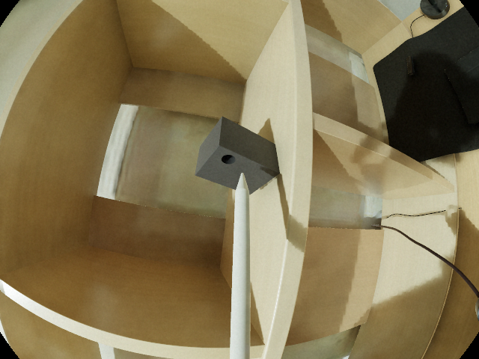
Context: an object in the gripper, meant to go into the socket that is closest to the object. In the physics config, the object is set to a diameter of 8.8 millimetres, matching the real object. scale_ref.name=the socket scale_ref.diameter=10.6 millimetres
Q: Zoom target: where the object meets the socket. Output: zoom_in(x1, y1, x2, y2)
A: zoom_in(190, 130, 290, 230)
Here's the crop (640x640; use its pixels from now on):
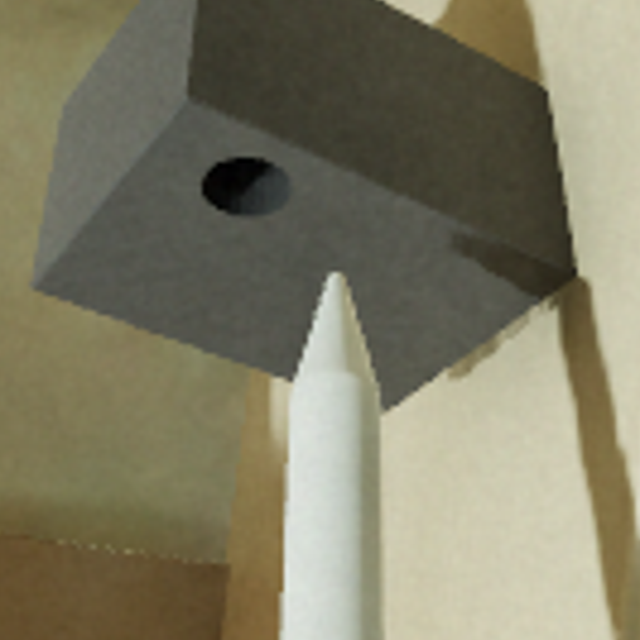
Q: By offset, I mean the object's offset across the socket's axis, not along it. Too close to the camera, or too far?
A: Too close.
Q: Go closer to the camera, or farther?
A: Farther.
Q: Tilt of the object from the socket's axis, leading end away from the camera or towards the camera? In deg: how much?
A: Away, 7°
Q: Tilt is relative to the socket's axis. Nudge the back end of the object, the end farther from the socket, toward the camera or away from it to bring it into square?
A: Away from it
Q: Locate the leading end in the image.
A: (336, 275)
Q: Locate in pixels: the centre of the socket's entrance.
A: (247, 188)
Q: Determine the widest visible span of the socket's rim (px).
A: 92 px
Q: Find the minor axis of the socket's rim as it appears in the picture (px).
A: 60 px
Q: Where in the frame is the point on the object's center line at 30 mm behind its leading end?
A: (334, 508)
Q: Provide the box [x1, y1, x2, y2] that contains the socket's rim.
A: [201, 157, 293, 217]
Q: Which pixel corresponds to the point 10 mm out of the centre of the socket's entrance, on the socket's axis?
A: (243, 255)
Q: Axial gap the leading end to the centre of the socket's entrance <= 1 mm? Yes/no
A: No
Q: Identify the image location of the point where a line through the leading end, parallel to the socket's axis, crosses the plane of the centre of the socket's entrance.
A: (335, 179)
